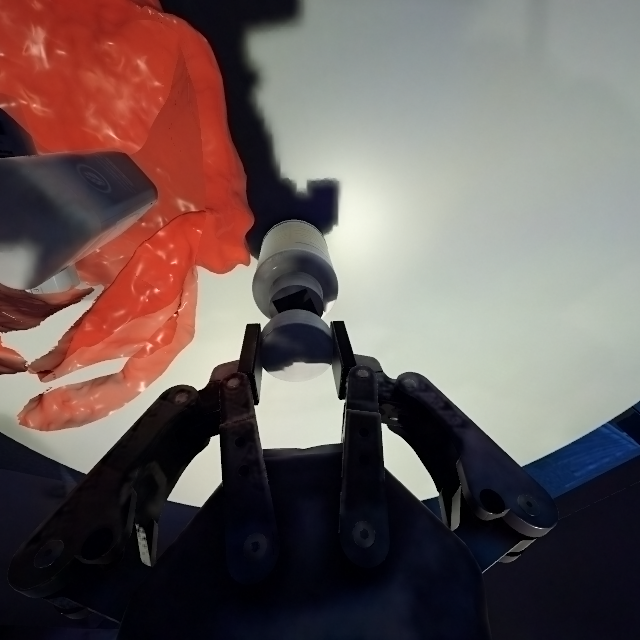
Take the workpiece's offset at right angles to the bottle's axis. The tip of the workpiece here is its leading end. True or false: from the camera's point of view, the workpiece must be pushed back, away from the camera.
False
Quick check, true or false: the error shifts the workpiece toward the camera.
False
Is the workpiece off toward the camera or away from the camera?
away from the camera
